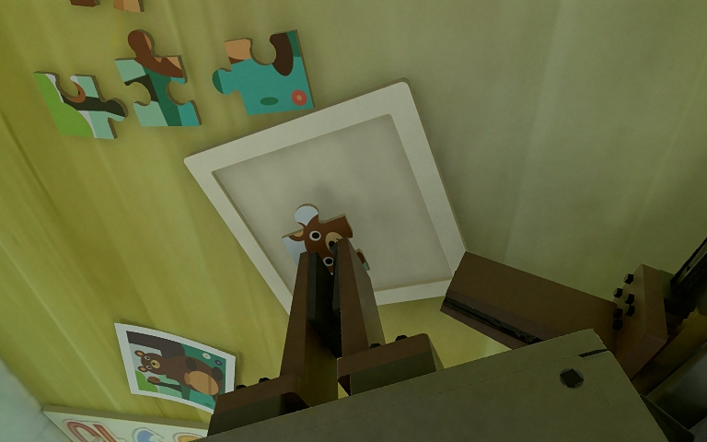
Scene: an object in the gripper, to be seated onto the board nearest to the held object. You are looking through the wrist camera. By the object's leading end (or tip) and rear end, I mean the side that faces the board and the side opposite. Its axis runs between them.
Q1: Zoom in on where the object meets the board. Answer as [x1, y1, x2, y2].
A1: [120, 0, 560, 440]
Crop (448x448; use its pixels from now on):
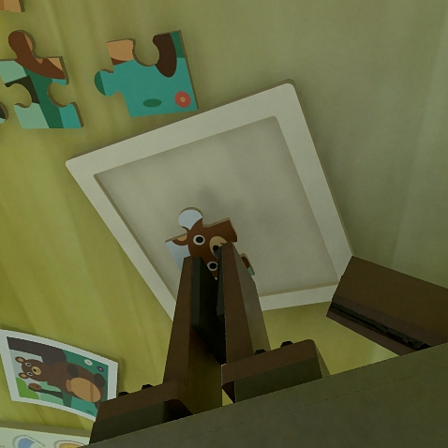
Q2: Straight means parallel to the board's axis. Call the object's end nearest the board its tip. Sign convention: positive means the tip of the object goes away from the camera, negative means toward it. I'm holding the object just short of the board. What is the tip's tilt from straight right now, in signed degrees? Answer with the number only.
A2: 12.4
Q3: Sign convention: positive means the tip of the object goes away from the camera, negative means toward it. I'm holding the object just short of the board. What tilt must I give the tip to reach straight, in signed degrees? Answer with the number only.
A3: -12.4
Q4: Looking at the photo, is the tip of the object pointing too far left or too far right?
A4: It's pointing too far left.
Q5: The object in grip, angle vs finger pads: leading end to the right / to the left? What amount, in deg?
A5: Unclear from this view: somewhere between 29.0° left and 13.0° right. I'd look again from closer, or from another side.
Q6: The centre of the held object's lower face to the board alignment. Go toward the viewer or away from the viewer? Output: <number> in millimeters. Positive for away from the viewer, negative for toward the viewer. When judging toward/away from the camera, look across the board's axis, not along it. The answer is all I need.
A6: -1
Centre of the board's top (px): (220, 227)
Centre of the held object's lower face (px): (211, 256)
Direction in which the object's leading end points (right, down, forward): [0.00, -0.46, 0.89]
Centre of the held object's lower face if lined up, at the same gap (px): (210, 254)
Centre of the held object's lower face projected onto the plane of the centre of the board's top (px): (221, 229)
